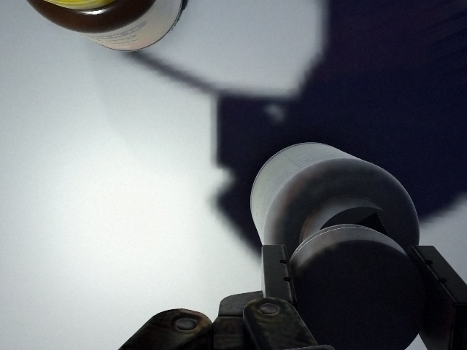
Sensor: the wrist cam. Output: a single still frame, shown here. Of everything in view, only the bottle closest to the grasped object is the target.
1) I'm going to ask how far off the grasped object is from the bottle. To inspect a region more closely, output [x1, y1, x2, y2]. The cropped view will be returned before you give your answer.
[187, 70, 467, 350]
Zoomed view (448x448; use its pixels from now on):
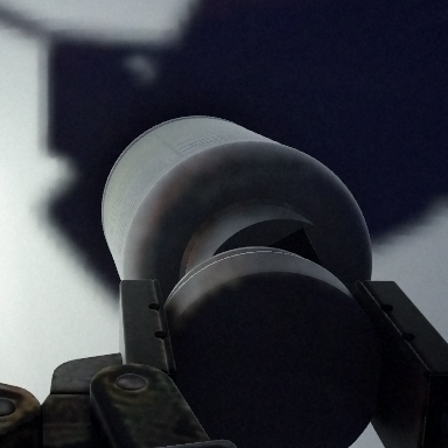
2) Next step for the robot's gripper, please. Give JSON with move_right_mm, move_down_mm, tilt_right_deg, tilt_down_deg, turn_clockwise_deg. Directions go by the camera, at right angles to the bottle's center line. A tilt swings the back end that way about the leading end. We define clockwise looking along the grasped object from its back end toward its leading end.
{"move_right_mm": 6.3, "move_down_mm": -5.7, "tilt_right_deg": 3, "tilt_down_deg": -6, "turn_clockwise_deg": 0}
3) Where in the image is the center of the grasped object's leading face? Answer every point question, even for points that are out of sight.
(252, 336)
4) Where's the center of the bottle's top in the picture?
(278, 298)
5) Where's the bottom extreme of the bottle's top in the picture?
(275, 377)
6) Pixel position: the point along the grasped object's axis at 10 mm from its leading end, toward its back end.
(263, 361)
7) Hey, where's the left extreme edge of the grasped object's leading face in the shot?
(157, 335)
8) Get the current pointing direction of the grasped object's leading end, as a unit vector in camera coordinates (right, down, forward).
[0.02, -0.25, 0.97]
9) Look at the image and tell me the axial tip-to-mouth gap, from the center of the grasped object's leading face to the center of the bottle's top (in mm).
6
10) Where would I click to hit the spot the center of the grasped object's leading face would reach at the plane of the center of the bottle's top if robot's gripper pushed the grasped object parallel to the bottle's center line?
(245, 327)
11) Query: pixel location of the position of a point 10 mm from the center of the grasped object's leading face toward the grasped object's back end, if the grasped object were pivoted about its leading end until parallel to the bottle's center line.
(266, 355)
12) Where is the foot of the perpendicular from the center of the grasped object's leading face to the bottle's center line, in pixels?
(286, 307)
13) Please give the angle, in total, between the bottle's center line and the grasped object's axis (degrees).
7
